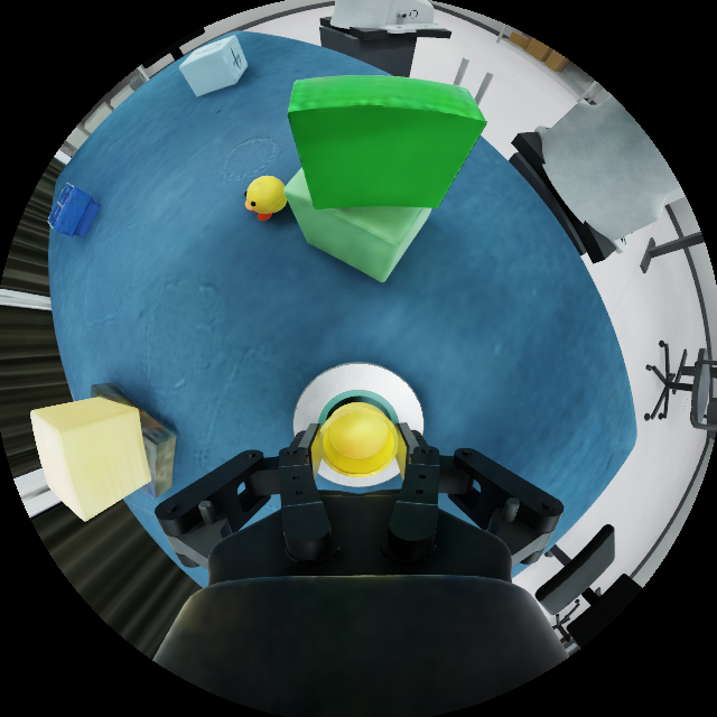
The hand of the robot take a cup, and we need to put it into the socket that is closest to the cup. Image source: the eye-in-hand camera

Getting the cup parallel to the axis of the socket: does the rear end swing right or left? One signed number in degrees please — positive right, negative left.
0
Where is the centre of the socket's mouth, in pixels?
[358, 429]
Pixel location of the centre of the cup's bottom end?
[358, 431]
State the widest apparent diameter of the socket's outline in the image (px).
69 px
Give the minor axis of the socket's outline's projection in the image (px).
65 px
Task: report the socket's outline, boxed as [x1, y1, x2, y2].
[323, 395, 393, 461]
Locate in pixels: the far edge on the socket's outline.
[359, 461]
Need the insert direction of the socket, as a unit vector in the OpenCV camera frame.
[-0.01, -0.02, 1.00]
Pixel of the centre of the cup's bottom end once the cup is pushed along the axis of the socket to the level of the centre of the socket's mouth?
[358, 430]
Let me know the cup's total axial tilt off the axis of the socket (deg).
7°
